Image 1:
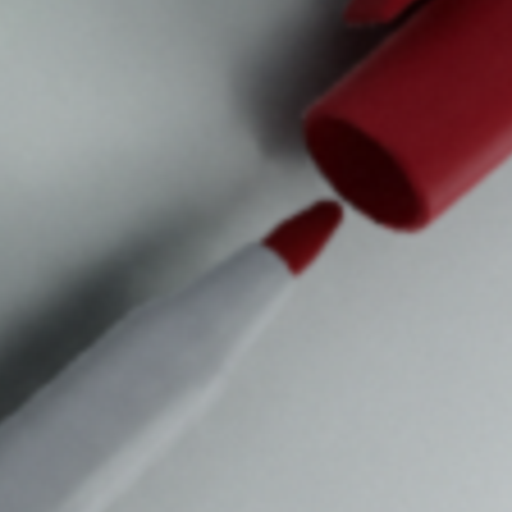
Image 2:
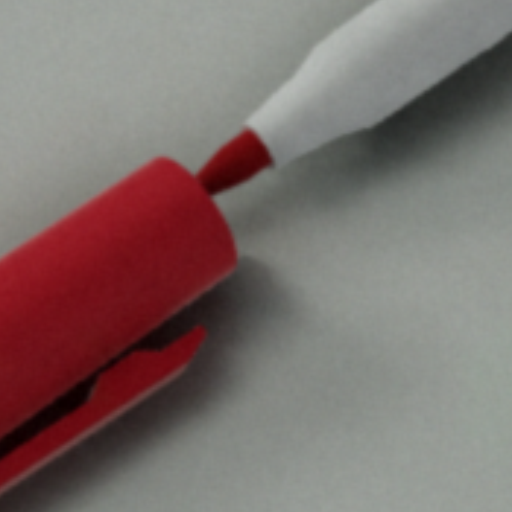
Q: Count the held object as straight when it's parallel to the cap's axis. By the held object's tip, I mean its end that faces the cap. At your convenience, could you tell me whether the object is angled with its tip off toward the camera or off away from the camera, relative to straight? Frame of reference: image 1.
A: Away
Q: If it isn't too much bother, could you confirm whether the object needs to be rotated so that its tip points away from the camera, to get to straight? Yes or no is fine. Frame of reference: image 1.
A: No
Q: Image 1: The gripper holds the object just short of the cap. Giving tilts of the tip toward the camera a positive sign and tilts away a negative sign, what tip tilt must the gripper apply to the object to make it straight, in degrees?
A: +2°
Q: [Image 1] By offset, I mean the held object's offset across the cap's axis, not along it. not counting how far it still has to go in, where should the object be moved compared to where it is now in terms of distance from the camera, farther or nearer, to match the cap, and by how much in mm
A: nearer, 3 mm
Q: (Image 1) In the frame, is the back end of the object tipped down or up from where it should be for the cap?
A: down
